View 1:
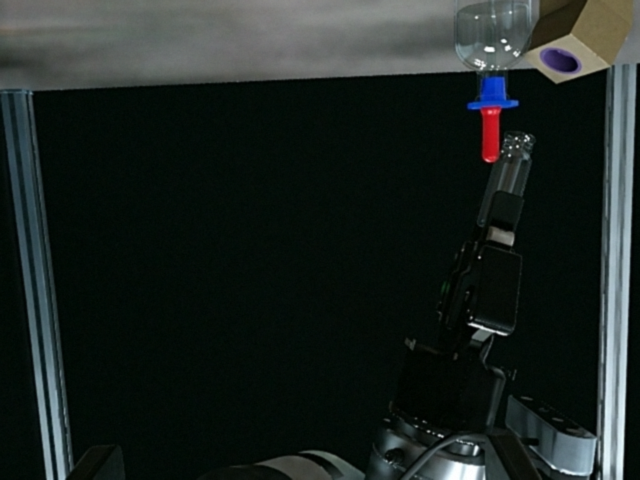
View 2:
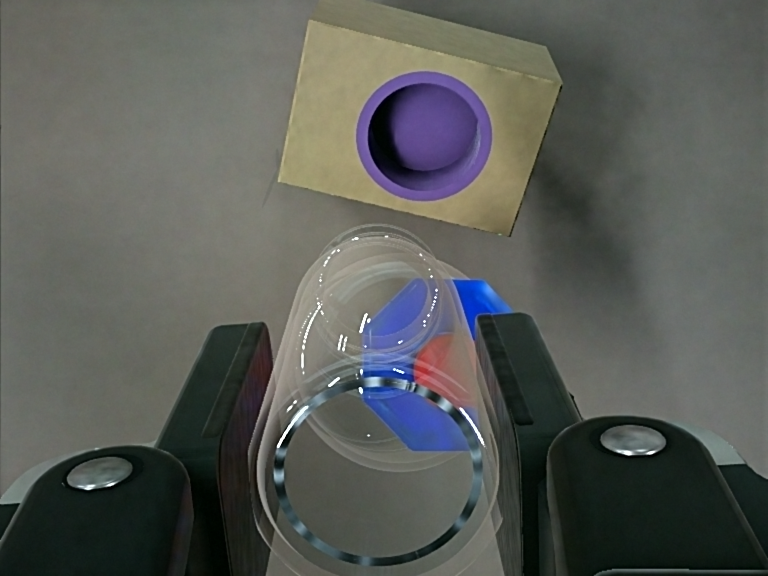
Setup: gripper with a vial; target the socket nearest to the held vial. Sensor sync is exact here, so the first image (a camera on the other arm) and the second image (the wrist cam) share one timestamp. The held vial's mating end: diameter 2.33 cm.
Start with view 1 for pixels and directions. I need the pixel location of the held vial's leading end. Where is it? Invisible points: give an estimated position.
[520, 135]
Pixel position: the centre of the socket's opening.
[560, 61]
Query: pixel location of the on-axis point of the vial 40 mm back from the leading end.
[505, 185]
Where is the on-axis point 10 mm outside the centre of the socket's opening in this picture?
[554, 71]
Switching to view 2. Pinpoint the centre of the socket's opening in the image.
[423, 138]
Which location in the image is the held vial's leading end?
[376, 286]
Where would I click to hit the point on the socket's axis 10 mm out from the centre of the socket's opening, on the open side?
[423, 152]
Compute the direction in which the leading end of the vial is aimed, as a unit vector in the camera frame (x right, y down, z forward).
[-0.01, -0.27, 0.96]
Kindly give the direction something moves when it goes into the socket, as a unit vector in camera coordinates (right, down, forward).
[0.05, -0.49, 0.87]
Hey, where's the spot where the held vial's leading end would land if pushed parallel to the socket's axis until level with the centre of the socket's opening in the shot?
[392, 146]
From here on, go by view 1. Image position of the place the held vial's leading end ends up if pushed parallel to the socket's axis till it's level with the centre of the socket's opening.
[562, 56]
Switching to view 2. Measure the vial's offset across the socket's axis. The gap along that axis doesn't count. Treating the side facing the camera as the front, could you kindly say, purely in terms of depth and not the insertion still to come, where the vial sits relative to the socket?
Behind it
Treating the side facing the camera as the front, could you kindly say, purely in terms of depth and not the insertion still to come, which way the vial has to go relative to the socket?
Toward the front
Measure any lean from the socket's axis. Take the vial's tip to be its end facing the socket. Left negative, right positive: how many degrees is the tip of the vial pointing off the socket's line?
-2.5°
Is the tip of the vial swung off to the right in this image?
No.
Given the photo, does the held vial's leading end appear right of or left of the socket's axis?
Left
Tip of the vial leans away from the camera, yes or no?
Yes
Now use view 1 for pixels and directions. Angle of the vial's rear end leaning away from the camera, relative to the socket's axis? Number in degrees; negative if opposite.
6.3
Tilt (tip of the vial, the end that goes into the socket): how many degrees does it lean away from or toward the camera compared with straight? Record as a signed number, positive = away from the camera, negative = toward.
-6.3°
